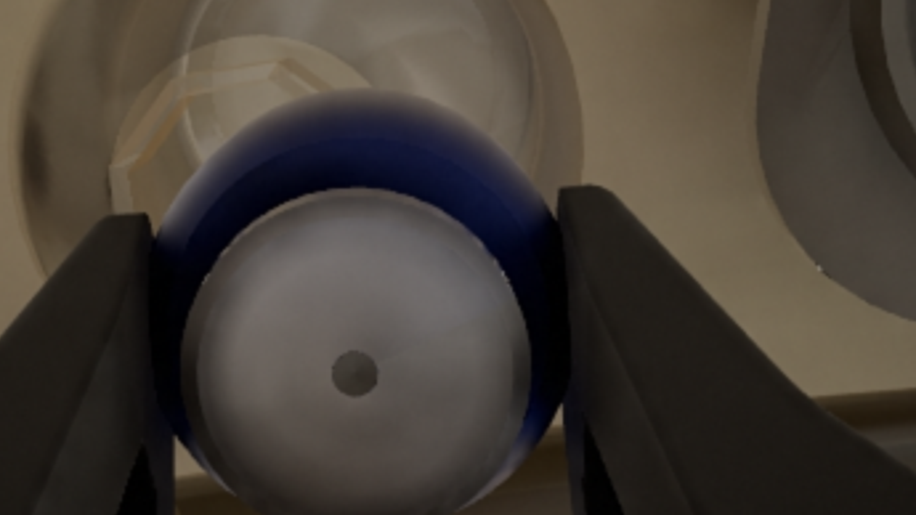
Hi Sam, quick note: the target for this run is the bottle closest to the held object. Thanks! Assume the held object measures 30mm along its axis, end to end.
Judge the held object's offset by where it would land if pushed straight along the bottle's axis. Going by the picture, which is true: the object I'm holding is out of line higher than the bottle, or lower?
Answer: lower

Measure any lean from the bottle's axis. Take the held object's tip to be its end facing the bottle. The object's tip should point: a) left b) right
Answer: b

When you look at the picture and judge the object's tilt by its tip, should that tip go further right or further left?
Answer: The tip should go further right.

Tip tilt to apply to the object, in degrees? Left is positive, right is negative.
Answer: -2°

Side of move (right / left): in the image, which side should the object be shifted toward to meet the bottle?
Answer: Left
